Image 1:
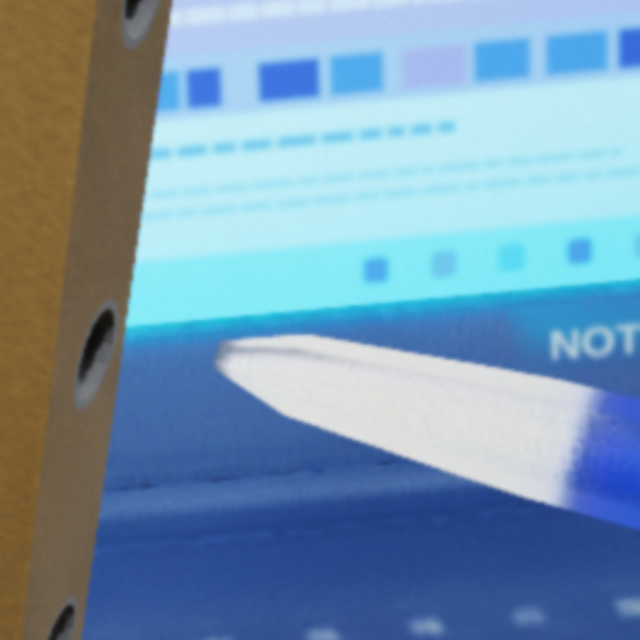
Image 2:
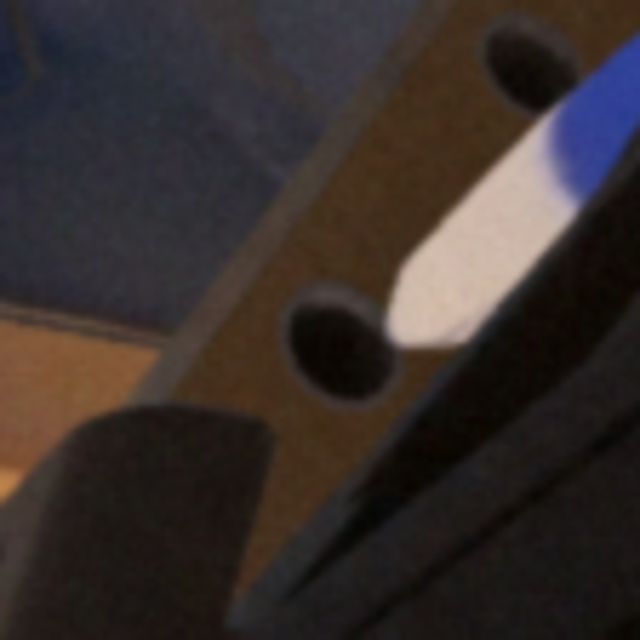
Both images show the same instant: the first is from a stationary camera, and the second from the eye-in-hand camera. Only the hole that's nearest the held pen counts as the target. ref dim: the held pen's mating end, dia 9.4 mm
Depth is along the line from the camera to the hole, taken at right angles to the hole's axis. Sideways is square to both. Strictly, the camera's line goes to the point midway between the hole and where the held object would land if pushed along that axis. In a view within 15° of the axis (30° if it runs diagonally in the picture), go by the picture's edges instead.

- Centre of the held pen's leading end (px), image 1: [218, 354]
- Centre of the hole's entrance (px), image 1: [96, 355]
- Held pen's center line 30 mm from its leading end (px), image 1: [519, 433]
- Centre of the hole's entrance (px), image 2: [341, 345]
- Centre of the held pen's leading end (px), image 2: [399, 331]
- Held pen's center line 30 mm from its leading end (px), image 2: [579, 186]
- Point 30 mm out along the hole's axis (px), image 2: [504, 195]
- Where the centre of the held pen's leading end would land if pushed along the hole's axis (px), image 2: [329, 395]
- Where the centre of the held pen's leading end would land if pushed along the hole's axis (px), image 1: [96, 320]

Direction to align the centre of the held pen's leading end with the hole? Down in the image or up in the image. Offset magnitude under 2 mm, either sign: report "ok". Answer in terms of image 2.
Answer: Up

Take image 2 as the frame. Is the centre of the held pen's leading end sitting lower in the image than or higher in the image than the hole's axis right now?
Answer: Lower

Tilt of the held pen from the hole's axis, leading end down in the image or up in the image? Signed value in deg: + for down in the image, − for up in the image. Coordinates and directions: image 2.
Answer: -2

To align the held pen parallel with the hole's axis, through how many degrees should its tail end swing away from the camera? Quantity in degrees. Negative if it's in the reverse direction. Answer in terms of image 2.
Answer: 2

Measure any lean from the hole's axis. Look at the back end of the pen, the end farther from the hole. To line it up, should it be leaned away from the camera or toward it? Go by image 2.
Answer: Away

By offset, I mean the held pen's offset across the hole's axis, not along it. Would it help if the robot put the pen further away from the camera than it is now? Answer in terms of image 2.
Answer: Yes

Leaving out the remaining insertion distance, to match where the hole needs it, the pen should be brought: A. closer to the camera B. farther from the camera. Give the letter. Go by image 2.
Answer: B
